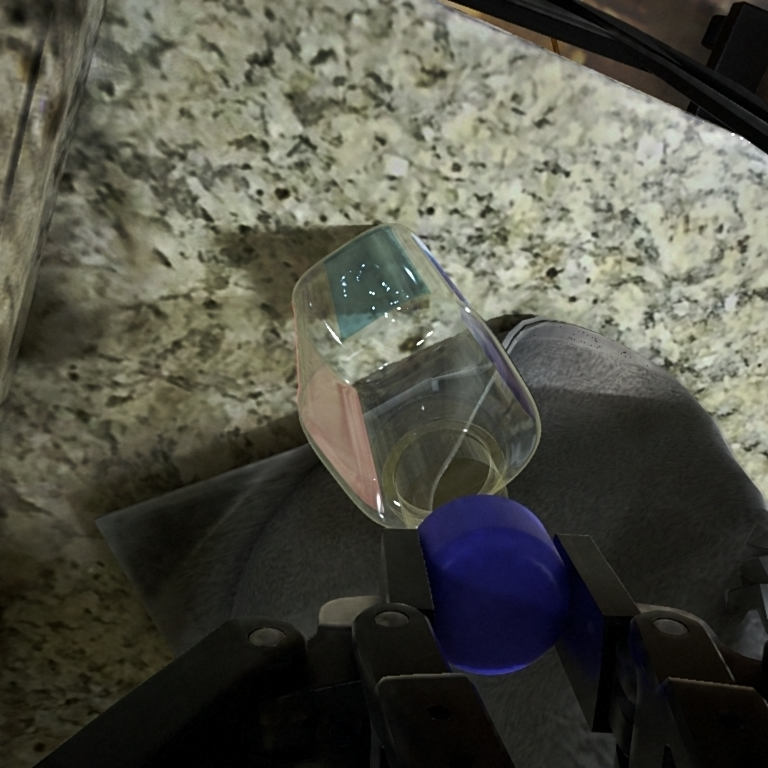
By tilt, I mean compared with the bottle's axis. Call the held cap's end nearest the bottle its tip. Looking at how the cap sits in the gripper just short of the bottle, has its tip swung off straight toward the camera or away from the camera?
Its tip has swung 9° away from the camera.
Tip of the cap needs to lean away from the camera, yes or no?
No
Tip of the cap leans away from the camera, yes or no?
Yes
